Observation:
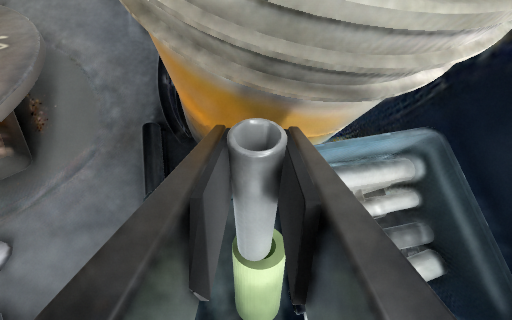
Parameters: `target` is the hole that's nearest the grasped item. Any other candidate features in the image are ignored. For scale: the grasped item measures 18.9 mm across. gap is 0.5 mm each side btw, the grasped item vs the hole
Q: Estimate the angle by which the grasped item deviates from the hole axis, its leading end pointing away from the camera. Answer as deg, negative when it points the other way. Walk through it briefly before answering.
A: Leading end at [254, 244]
50 mm back along its center line: [255, 192]
If it were straight, that would be at [255, 171]
The difference has a component of 17.8 px toward the camera
At about 1.38 px/mm, that's 17.8 / 1.38 = 12.9 mm
Its rear end leans asin(12.9 / 50) = 15° that way, so its leading end points away from the camera
Answer: 15

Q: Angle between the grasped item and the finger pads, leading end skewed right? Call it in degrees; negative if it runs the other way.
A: 0

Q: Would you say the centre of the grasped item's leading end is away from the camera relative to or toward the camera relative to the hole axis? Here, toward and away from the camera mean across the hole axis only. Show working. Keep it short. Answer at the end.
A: Leading end at [254, 244], hole at [259, 244]
Gap along the axis ≈ 5.2 mm
Pushed straight in, it lands at [254, 250]
Its miss has a component of 5.8 px toward the camera
Scale that way ≈ 1.44 px/mm
Offset = 5.8 / 1.44 = 4.0 mm
Answer: toward

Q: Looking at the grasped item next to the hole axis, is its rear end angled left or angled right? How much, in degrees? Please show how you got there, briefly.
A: Leading end at [254, 244]
50 mm back along its center line: [255, 192]
If it were straight, that would be at [255, 171]
The difference has a component of 1.2 px right
At about 2.31 px/mm, that's 1.2 / 2.31 = 0.5 mm
Its rear end leans asin(0.5 / 50) = 1° that way, so its leading end points left
Answer: right, 1 degree

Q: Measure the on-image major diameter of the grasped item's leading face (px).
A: 33 px

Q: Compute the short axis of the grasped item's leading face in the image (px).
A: 33 px

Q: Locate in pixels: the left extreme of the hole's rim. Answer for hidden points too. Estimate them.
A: [242, 244]

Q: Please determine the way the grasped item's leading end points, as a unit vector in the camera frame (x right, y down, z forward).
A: [-0.02, 0.69, 0.72]

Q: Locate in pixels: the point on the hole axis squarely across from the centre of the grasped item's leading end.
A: [259, 238]
